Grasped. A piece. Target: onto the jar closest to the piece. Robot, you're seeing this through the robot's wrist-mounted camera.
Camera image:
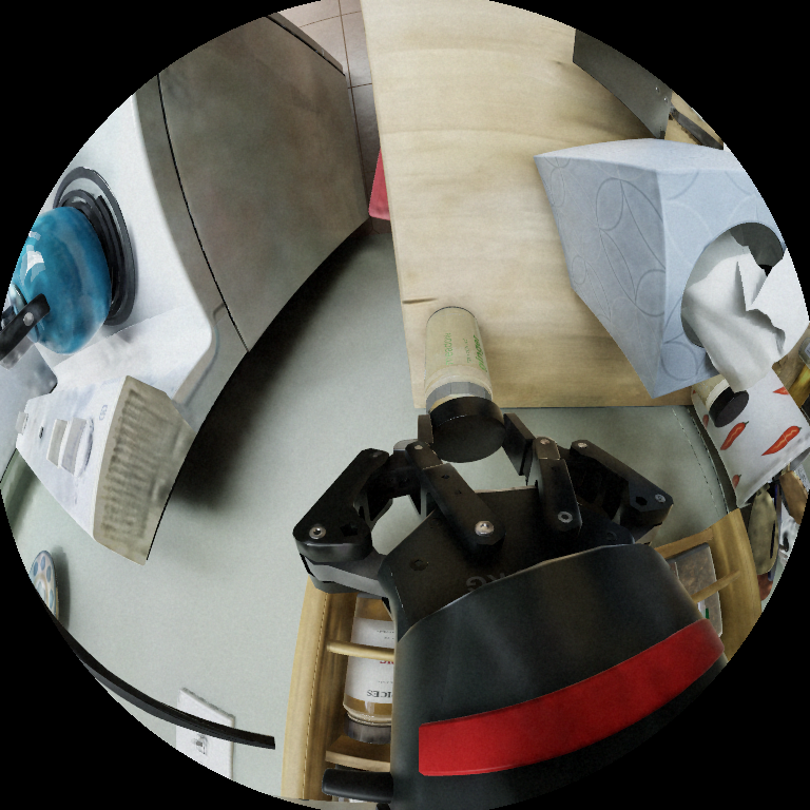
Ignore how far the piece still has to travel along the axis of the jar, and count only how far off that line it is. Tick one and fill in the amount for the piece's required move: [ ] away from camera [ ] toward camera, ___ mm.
Toward camera, 3 mm

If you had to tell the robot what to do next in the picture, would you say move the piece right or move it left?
I'd say move it left.

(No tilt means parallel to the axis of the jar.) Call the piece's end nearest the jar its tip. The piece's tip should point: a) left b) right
b

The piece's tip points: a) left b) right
a
